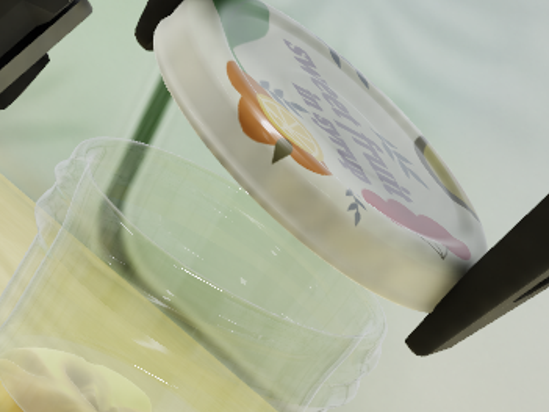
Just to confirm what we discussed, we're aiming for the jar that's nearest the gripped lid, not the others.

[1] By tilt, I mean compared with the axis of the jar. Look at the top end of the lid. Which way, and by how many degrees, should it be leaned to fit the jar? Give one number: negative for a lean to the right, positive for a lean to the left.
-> +12°
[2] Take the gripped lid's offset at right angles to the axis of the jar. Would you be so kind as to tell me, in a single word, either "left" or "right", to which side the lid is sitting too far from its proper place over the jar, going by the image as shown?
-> right
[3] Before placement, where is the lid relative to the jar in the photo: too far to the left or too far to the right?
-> It's too far to the right.
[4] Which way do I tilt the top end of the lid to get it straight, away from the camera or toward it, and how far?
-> Away from the camera, 3 degrees
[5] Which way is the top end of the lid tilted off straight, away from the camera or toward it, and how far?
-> Toward the camera, 3 degrees
